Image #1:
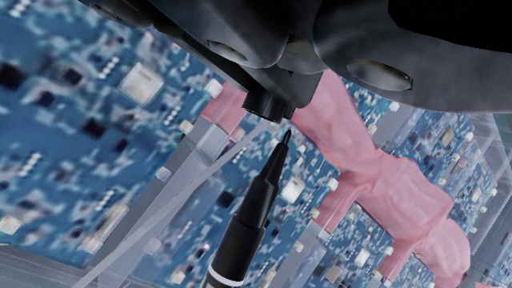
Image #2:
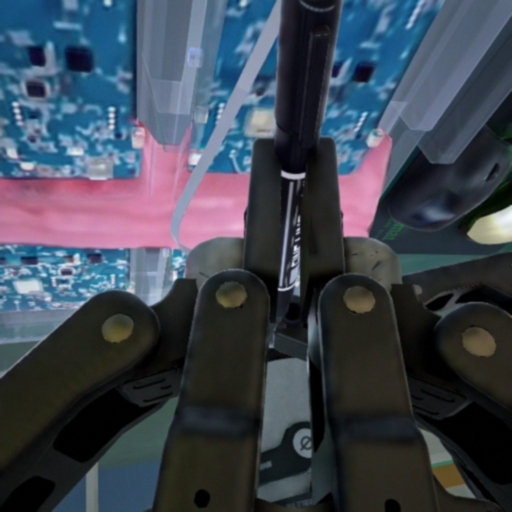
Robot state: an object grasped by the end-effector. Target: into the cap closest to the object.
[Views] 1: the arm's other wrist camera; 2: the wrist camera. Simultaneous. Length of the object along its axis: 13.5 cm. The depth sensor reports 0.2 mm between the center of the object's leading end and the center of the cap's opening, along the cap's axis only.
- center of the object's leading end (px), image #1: x=290, y=129
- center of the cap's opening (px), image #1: x=260, y=115
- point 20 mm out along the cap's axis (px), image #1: x=229, y=187
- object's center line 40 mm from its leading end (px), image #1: x=227, y=269
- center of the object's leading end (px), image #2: x=276, y=323
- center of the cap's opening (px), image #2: x=292, y=311
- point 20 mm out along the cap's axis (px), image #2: x=295, y=289
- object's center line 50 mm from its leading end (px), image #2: x=283, y=262
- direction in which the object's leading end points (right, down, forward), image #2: [0.00, 0.51, 0.86]
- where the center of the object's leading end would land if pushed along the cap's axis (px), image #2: x=276, y=323
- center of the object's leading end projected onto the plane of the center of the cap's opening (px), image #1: x=290, y=128
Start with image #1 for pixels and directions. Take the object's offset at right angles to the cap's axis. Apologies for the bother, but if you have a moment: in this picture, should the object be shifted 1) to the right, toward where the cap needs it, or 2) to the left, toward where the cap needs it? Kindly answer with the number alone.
2
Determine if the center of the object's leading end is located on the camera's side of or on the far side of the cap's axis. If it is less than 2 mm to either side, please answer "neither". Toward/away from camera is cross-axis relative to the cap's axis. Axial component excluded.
neither
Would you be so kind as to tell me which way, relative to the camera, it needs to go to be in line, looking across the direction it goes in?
Toward the camera
